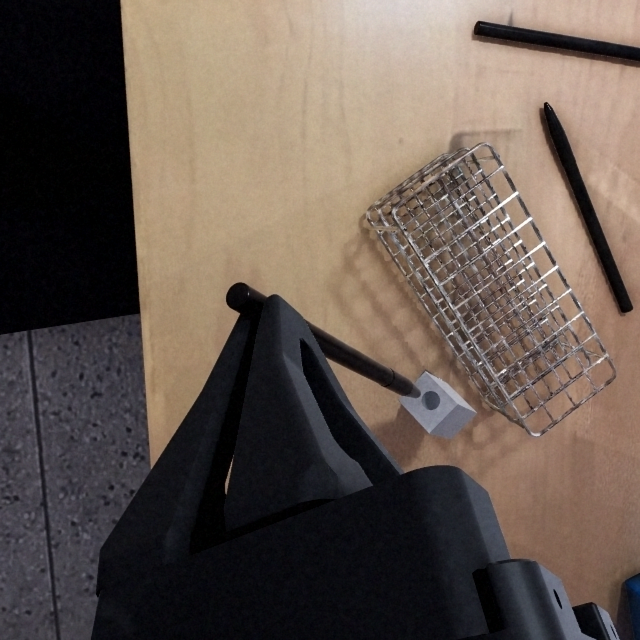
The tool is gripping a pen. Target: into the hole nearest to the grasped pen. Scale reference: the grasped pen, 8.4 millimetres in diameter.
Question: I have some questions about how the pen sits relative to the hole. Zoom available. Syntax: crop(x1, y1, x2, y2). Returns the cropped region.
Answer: crop(380, 350, 480, 450)
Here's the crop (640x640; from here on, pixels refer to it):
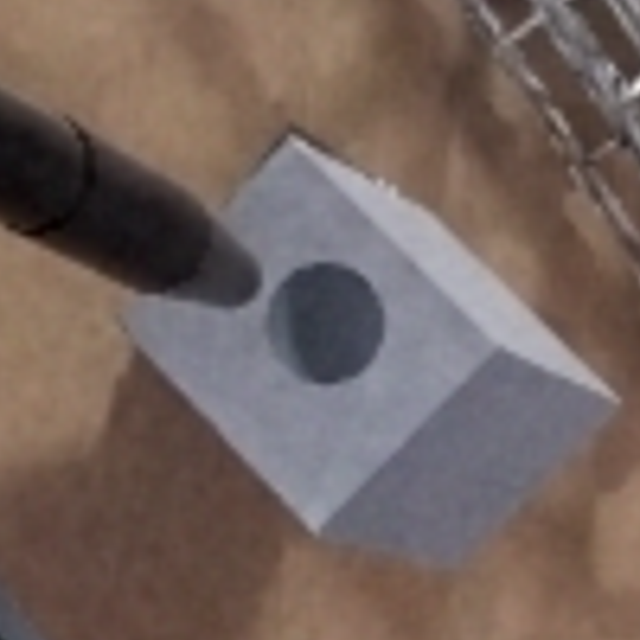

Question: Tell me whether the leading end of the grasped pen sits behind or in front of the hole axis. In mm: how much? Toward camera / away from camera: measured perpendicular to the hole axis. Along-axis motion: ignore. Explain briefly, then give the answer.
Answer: Leading end at (250, 288), hole at (324, 323)
Gap along the axis ≈ 20.6 mm
Pushed straight in, it lands at (330, 321)
Its miss has a component of 4.8 px toward the viewer
Scale that way ≈ 12.52 px/mm
Offset = 4.8 / 12.52 = 0.4 mm
=> in front, 0.4 mm

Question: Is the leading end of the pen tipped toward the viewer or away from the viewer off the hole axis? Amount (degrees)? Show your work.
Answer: If it were straight, the pen would be seen about 19° from end-on
It's seen about 22° from end-on
Its back end leans 22 - 19 = 3° away from the viewer, so its leading end points toward the viewer
=> toward, 3°

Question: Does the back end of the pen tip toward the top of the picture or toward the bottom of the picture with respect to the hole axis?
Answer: up
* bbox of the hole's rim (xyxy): [265, 263, 385, 384]
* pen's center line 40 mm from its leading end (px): (43, 173)
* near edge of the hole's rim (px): (381, 347)
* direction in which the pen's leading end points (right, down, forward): [0.48, 0.29, 0.83]
